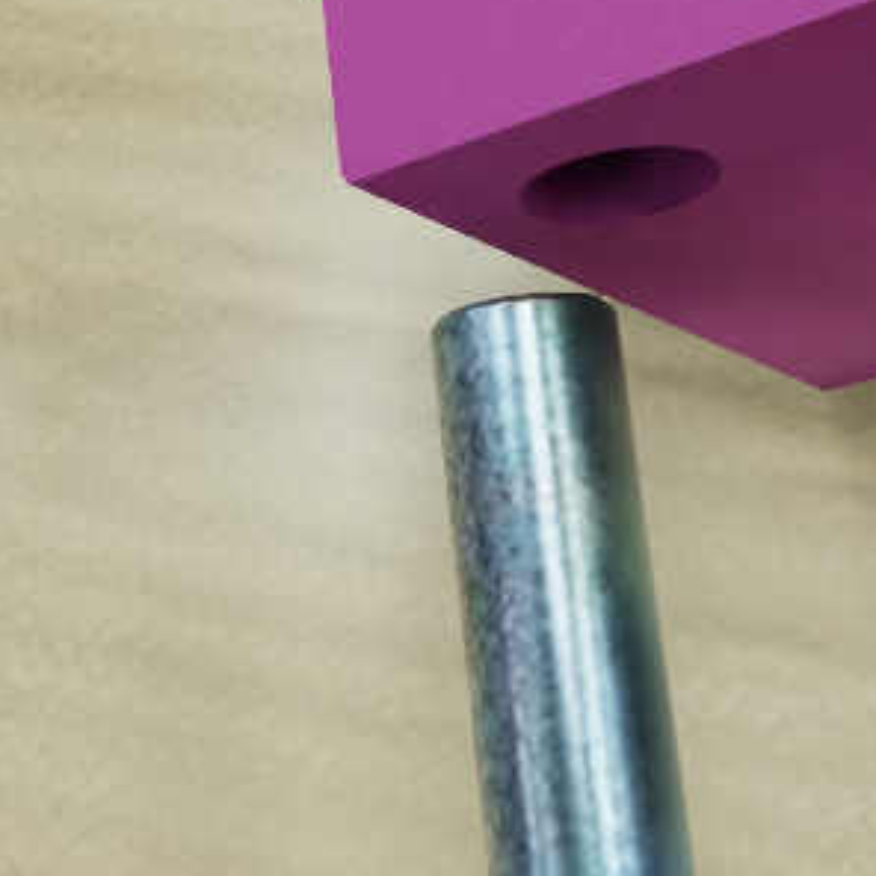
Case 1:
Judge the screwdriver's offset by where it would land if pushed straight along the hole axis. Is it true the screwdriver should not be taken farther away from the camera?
Yes
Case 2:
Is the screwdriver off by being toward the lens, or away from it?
Away from the lens, 3.3 mm.
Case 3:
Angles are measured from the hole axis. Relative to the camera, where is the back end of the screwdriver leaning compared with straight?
Away from the camera
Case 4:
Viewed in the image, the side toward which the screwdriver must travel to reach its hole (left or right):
Right
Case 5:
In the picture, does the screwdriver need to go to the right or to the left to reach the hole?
It needs to go to the right.
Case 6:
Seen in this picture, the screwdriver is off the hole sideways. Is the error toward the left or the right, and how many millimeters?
Toward the left, 6.3 mm
